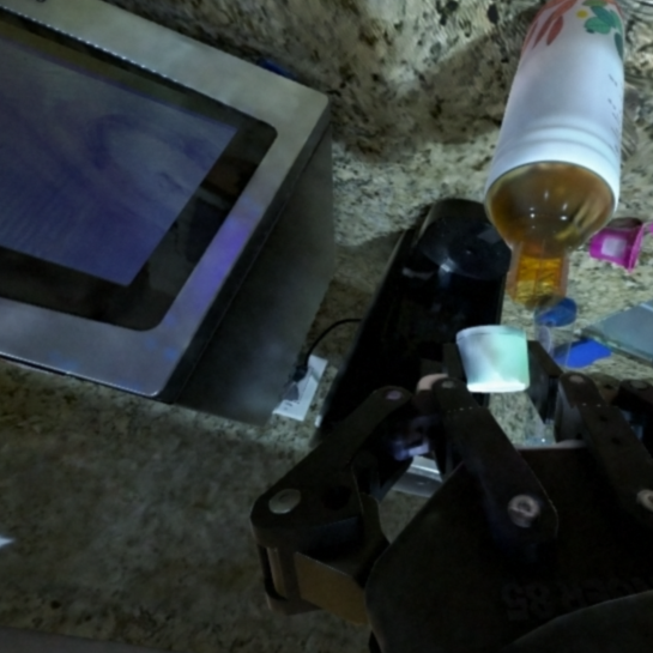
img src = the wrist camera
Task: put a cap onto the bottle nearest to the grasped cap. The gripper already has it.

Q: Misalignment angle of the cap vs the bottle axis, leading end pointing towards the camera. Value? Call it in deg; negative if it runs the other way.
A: 7
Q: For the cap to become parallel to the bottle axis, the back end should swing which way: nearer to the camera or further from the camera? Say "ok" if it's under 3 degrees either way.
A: Nearer
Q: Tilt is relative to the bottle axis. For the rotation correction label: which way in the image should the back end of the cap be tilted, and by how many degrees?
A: Left, 12°
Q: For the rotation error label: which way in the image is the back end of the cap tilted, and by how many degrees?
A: Right, 12°
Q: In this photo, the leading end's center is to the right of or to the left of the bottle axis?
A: Left
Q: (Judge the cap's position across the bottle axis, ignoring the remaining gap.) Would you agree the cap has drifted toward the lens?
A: No
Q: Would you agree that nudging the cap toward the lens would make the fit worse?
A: No
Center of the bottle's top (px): (534, 293)
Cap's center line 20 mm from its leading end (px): (492, 378)
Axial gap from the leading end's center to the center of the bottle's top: 20.3 mm
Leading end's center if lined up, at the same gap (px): (528, 334)
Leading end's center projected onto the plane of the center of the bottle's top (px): (498, 297)
